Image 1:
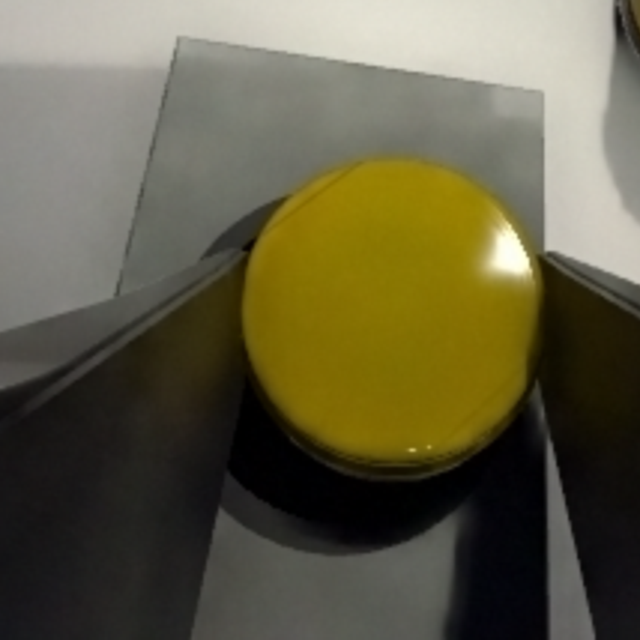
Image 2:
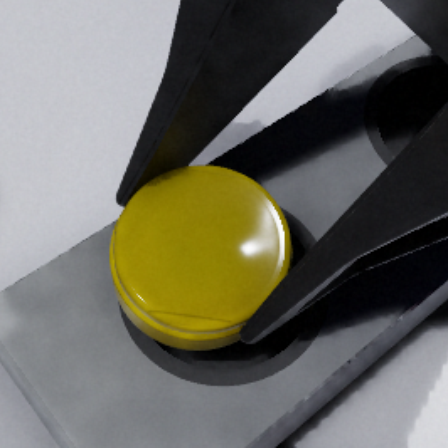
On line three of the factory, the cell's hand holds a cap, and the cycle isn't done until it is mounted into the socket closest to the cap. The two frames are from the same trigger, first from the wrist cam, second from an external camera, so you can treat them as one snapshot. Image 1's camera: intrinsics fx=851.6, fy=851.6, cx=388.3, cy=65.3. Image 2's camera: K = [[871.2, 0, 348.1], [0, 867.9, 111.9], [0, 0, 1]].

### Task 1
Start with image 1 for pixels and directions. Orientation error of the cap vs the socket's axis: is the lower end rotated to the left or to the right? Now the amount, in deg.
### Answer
8 deg right
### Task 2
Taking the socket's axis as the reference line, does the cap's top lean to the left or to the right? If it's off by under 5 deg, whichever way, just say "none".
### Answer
left
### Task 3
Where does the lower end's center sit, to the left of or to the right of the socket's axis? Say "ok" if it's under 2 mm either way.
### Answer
right
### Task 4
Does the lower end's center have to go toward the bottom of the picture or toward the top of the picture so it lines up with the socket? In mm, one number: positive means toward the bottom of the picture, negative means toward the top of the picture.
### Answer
3
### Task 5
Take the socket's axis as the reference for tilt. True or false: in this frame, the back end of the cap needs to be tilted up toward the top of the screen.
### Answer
False
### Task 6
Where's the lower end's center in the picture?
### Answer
(390, 326)
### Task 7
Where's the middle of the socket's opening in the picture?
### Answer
(344, 353)
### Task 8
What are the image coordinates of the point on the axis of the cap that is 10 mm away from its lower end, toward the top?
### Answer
(393, 306)
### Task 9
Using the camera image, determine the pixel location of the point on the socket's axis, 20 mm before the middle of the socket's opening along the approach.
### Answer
(362, 321)
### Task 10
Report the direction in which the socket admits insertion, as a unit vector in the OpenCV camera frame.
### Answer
[-0.16, 0.49, 0.86]
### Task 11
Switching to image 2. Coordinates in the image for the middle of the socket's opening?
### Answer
(226, 282)
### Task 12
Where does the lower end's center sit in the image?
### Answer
(199, 266)
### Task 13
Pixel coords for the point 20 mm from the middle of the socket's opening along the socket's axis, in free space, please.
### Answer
(230, 242)
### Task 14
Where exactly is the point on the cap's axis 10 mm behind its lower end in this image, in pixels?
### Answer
(202, 251)
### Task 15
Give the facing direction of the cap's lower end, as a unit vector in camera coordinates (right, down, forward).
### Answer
[-0.22, 0.49, 0.85]
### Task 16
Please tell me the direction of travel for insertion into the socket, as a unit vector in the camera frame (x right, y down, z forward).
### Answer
[-0.15, 0.60, 0.79]
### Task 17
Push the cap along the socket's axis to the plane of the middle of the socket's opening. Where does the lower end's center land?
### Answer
(199, 273)
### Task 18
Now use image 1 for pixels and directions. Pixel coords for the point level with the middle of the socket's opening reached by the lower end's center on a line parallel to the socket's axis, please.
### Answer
(386, 332)
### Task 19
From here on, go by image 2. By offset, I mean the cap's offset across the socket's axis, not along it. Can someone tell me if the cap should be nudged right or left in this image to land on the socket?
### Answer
It should be nudged right.
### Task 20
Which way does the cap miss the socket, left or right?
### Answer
left
